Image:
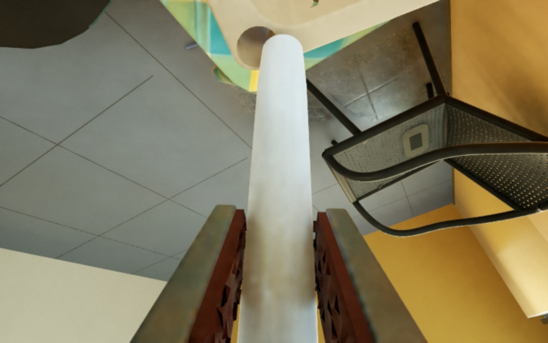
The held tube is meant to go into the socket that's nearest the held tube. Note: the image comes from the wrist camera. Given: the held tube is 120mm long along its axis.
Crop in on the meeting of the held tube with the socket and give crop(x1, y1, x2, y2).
crop(190, 20, 380, 210)
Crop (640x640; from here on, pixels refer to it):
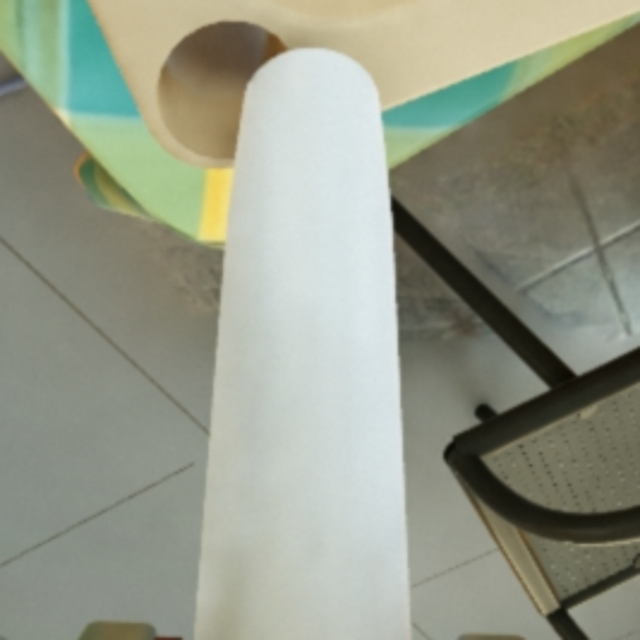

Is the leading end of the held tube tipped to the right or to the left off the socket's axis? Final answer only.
right

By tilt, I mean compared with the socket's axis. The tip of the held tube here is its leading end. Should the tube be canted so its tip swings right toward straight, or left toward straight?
Left

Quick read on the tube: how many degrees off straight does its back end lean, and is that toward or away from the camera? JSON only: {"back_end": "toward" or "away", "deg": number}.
{"back_end": "away", "deg": 5}

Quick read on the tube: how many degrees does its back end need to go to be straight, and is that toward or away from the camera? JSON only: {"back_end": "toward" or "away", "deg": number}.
{"back_end": "toward", "deg": 5}

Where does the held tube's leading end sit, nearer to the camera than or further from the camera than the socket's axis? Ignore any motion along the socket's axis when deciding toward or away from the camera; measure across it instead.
further
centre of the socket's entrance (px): (228, 93)
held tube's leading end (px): (311, 106)
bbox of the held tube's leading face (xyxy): [243, 44, 379, 160]
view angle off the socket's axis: 30°
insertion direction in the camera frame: [-0.18, -0.79, 0.59]
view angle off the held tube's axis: 39°
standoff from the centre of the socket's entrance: 4 mm
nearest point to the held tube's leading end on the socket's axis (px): (233, 113)
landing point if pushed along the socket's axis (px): (304, 87)
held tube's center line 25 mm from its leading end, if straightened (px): (361, 247)
